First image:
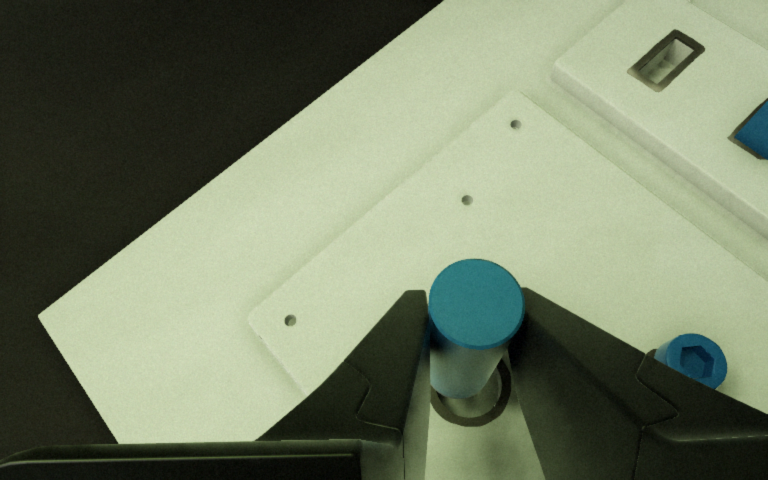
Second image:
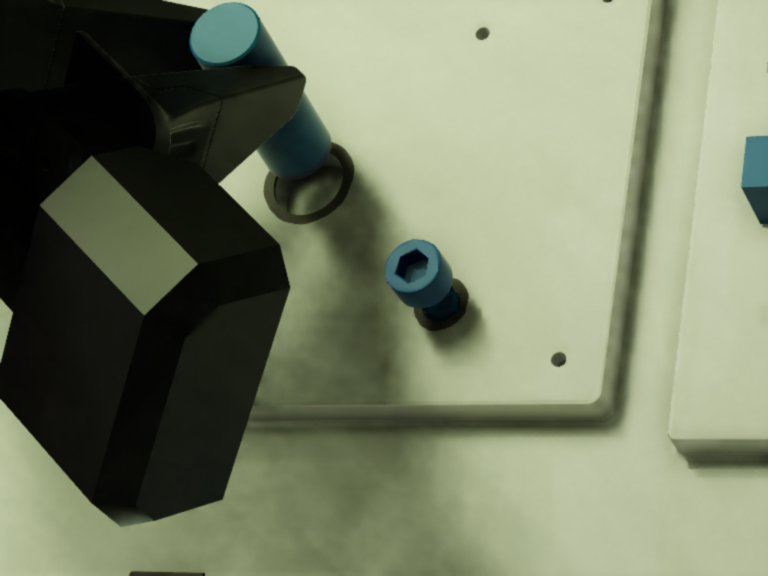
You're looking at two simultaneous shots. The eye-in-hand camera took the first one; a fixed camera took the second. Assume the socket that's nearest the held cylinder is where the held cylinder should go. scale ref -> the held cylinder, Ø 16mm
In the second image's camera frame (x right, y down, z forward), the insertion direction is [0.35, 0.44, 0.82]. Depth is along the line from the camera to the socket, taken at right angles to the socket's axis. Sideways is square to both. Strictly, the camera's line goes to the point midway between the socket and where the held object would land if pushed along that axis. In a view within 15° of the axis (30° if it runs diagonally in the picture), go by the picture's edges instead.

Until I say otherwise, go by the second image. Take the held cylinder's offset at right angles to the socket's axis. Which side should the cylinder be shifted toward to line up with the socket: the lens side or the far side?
the lens side
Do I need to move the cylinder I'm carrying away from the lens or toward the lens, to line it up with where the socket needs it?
I need to move it toward the lens.
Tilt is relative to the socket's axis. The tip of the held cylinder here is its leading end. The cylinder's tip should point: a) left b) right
b
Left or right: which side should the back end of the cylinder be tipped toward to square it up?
Left
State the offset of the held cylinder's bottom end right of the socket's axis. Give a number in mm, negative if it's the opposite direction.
2.8
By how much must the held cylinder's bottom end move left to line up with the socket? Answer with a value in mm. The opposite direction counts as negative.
2.8
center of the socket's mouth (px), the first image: (468,382)
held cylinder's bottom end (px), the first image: (456,366)
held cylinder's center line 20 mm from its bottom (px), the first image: (463,345)
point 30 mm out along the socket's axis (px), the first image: (476,363)
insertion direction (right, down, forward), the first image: [0.08, 0.38, 0.92]
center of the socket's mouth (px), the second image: (308,181)
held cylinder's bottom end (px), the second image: (298,150)
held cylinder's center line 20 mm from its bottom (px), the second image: (269,104)
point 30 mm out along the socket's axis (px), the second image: (256,116)
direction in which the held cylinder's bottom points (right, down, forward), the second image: [0.29, 0.46, 0.84]
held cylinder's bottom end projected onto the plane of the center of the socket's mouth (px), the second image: (310,165)
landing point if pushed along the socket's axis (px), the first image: (455,370)
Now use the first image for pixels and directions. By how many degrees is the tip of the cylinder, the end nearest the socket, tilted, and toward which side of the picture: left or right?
2° to the left
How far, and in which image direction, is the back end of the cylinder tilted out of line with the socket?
2° to the right
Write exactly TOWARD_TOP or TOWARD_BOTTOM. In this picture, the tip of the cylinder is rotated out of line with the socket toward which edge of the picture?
TOWARD_BOTTOM
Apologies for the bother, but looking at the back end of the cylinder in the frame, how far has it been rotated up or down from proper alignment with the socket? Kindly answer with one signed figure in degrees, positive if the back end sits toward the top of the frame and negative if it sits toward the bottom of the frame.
+3°
